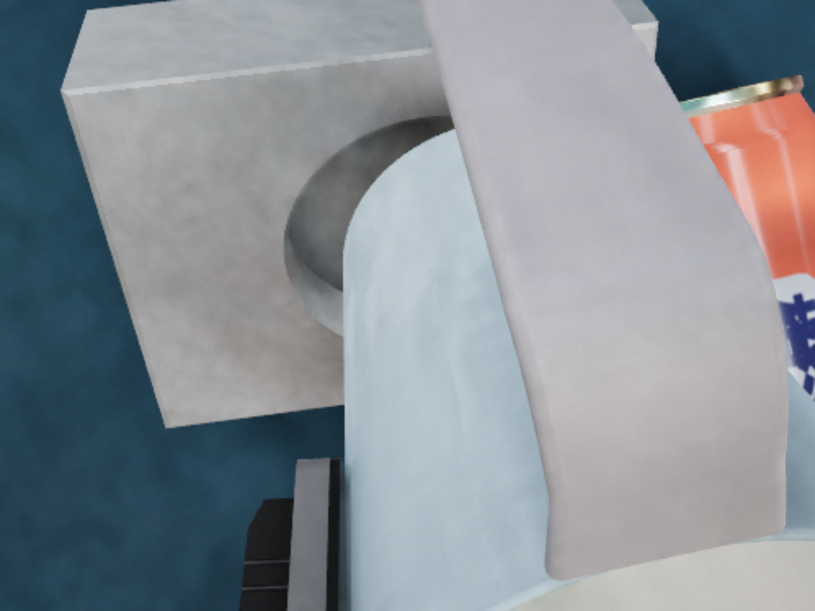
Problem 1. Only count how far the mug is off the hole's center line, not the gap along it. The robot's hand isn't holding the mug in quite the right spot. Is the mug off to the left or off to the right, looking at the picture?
It's off to the right.
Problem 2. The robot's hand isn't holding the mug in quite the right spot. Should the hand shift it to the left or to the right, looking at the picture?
It should shift it to the left.
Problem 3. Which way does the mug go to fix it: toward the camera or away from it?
Away from the camera, 3.6 mm.
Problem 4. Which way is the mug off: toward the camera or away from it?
Toward the camera, 3.6 mm.
